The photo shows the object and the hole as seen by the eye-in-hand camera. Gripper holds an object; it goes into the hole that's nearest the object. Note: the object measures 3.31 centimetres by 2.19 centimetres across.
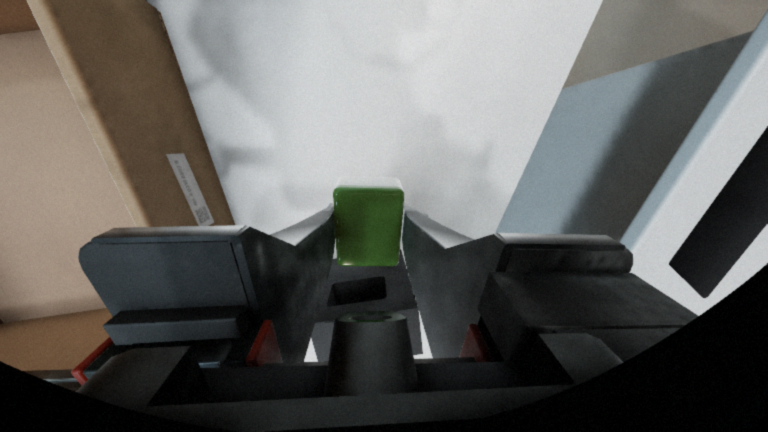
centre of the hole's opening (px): [357, 290]
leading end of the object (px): [368, 256]
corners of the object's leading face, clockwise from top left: [342, 245], [394, 246], [397, 268], [337, 267]
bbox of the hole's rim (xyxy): [325, 275, 387, 307]
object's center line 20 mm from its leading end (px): [368, 225]
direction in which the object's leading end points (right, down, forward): [-0.04, 0.90, 0.43]
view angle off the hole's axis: 55.8°
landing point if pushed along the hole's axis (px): [373, 287]

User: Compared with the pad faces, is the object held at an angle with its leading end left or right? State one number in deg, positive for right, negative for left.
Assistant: -0.6

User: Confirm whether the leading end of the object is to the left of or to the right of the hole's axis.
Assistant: right

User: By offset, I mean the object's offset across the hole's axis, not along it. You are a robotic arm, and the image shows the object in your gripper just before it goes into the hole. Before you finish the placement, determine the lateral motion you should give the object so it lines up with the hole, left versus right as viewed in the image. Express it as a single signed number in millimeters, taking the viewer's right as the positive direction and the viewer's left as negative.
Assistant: -9.5 mm

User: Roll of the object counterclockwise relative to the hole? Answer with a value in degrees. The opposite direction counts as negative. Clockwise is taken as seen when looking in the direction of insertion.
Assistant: -0.6

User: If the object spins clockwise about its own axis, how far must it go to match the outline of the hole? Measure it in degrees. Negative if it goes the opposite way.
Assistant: -0.6

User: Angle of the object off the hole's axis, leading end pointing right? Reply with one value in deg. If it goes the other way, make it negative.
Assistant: -8.1

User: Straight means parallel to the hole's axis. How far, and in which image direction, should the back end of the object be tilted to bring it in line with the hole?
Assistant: 8.1° to the left

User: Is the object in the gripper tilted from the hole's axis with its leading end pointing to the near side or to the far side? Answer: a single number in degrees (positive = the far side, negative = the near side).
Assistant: 9.6

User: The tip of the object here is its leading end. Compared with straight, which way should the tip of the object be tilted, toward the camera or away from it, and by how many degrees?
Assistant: Toward the camera, 9.6°
